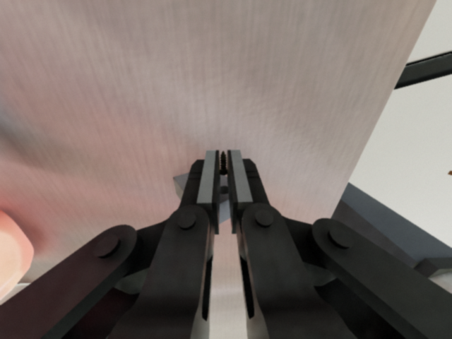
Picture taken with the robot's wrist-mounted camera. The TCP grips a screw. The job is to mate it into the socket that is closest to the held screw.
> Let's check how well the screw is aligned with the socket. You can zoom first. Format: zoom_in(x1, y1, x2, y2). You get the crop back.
zoom_in(170, 130, 270, 230)
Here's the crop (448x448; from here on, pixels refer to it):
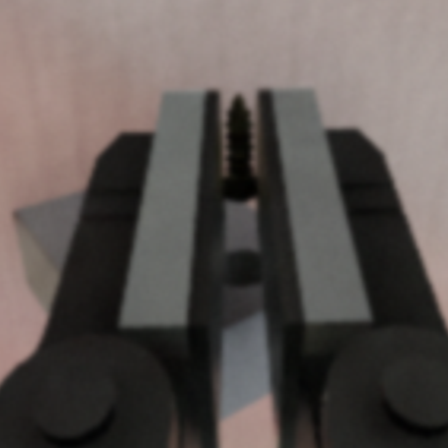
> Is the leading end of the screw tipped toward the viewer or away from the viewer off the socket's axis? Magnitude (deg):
Away, 4°
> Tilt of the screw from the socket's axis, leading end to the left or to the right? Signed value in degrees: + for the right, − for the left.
+1
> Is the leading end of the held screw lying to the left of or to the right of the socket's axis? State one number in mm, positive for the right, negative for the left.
-0.2
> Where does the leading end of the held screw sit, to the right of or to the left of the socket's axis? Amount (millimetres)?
Left, 0.2 mm
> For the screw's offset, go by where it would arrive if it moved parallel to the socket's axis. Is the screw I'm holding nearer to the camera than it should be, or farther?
It's nearer than it should be.
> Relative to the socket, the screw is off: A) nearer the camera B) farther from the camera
A
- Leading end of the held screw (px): (240, 194)
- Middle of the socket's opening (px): (242, 267)
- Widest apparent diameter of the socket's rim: 64 px
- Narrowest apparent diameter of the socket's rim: 37 px
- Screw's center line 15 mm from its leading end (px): (238, 91)
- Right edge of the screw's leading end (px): (263, 193)
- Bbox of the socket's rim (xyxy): [210, 249, 274, 286]
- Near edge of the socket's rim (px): (242, 286)
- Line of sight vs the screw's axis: 58°
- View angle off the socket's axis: 55°
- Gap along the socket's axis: 15.9 mm
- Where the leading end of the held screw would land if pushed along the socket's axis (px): (241, 288)
